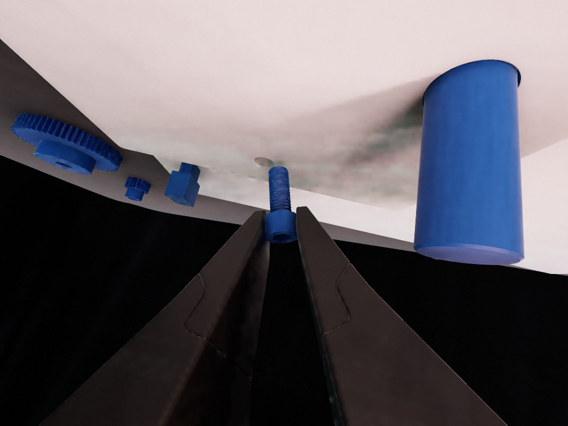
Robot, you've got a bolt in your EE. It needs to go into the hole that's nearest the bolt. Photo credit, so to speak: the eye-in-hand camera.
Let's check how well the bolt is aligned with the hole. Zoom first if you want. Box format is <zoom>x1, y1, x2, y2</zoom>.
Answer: <zoom>230, 110, 370, 250</zoom>
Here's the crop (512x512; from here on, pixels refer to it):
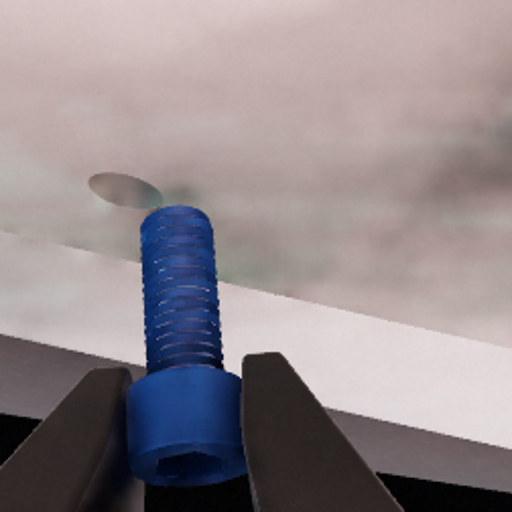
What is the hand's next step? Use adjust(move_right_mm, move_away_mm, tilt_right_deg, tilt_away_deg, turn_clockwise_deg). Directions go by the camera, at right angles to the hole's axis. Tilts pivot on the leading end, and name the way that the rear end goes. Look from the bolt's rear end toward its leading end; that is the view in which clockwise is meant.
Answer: adjust(-6.6, 7.2, -13, 14, 0)
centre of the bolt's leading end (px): (176, 227)
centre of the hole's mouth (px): (125, 192)
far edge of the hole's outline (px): (122, 207)
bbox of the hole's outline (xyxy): [88, 174, 161, 210]
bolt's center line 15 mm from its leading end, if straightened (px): (147, 354)
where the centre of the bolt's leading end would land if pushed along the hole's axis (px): (187, 180)
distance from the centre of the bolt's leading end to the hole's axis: 9.8 mm
